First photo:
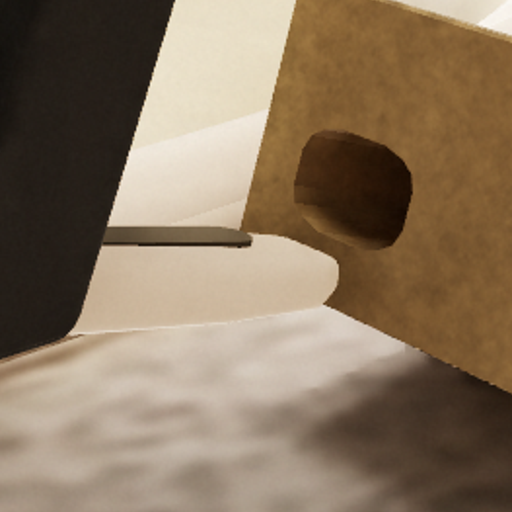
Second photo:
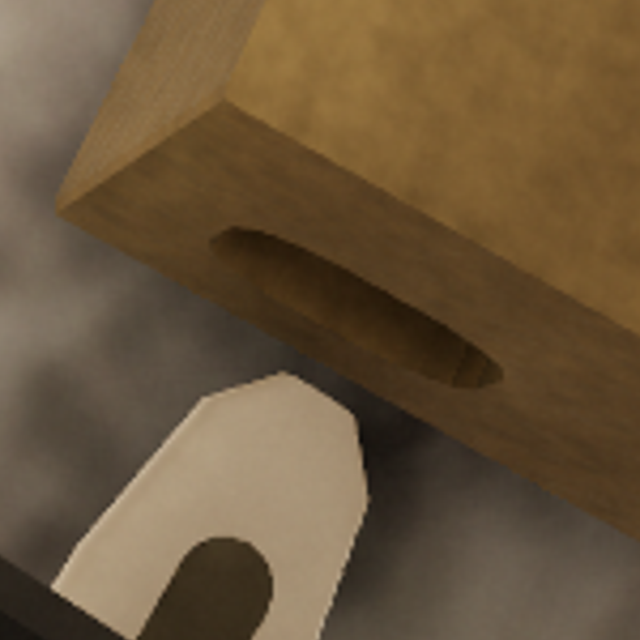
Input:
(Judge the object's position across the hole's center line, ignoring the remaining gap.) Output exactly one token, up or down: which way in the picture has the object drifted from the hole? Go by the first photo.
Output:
down
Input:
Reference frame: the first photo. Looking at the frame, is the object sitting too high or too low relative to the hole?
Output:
Too low
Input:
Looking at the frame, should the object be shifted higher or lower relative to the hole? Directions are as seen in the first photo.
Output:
Higher
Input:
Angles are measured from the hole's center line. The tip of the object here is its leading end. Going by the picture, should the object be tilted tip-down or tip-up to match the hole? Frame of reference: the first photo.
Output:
tip-down
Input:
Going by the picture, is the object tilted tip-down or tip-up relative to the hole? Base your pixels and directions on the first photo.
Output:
tip-up
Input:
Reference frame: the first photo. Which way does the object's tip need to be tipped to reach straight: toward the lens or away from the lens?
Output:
Away from the lens, by 6°.
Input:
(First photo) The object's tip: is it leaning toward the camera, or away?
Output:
toward
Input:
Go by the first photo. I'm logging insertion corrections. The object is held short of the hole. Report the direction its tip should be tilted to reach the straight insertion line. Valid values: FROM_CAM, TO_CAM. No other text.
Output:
FROM_CAM
